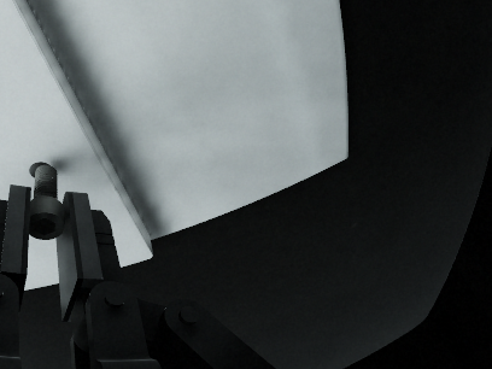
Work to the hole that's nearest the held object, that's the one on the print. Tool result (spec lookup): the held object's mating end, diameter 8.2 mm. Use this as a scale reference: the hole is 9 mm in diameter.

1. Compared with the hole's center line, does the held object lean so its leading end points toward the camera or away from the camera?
away
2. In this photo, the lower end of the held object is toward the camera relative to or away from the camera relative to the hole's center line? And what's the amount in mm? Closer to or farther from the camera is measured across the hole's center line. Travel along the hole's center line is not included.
toward, 3.5 mm
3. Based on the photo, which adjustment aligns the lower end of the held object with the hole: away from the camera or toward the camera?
away
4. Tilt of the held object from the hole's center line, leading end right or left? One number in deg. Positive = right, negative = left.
-1
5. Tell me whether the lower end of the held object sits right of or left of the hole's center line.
right
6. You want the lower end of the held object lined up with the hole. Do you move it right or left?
left
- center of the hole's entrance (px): [41, 171]
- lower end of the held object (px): [46, 172]
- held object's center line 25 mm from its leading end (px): [44, 220]
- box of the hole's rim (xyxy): [29, 162, 52, 179]
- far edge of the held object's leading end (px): [45, 181]
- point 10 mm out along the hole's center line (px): [39, 189]
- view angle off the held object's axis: 38°
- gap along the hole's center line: 4.6 mm
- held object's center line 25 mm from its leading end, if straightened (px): [42, 223]
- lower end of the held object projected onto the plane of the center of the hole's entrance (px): [46, 164]
